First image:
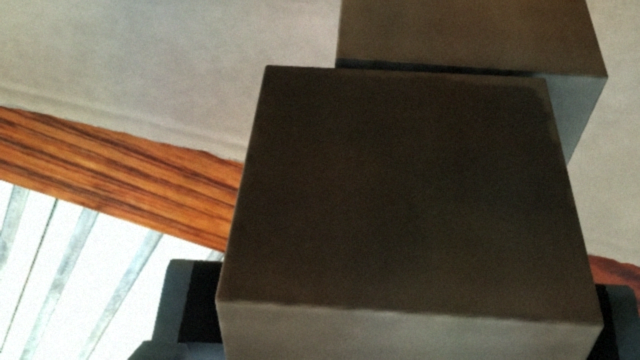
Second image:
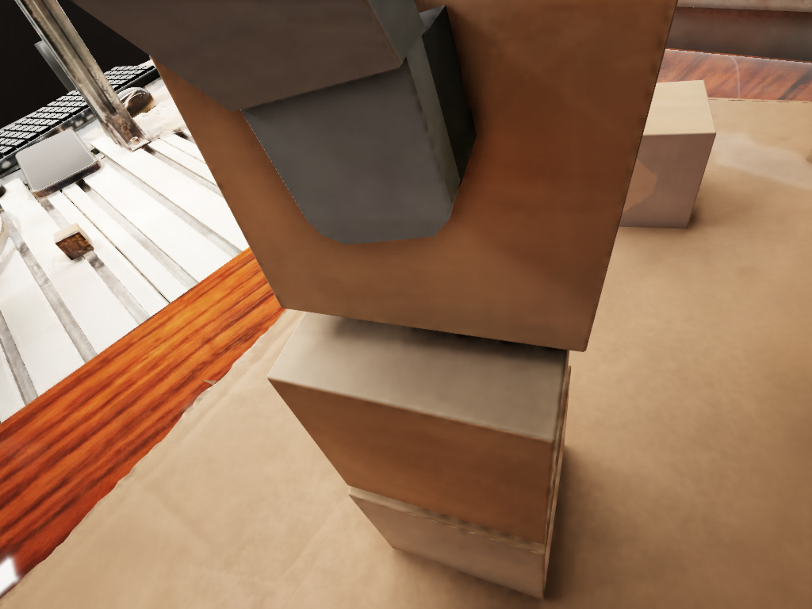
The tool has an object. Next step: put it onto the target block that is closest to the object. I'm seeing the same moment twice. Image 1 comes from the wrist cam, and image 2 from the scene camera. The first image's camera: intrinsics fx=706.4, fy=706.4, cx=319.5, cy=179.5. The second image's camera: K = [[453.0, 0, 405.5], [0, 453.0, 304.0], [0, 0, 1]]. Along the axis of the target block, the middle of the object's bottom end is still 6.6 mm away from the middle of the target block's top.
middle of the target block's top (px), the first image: (447, 160)
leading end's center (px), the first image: (393, 174)
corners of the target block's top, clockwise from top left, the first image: (332, 56), (611, 76), (535, 241), (321, 224)
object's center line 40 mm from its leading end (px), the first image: (392, 317)
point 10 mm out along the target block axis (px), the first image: (449, 192)
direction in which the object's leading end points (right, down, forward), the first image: [0.08, -0.71, 0.70]
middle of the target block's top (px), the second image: (435, 293)
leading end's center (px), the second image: (451, 233)
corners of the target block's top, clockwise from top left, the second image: (366, 208), (586, 217), (556, 443), (261, 380)
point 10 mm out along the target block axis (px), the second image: (428, 260)
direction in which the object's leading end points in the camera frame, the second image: [0.14, 0.66, 0.74]
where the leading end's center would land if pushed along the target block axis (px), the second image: (454, 254)
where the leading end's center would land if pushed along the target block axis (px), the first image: (393, 153)
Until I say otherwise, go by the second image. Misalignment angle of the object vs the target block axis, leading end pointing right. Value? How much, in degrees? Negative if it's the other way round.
-3
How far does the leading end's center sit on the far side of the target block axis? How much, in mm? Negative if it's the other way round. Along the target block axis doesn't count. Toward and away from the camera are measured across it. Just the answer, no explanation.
11.8
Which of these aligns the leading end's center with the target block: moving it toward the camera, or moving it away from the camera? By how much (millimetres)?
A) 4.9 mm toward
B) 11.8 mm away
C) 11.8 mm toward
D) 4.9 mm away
C
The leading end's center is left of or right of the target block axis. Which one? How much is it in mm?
right, 6.1 mm
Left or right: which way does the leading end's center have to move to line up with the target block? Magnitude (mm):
left, 6.1 mm
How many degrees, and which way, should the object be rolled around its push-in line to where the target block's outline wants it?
2° clockwise.
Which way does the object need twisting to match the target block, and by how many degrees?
Clockwise, 2°
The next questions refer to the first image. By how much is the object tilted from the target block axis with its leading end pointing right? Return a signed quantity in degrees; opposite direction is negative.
0
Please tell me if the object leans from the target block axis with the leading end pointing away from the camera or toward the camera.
away
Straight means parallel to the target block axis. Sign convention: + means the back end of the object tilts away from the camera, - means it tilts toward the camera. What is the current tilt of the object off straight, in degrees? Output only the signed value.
-4
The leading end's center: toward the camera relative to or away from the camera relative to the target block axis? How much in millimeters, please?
toward, 3.1 mm
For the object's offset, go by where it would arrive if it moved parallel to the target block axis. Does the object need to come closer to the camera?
No.
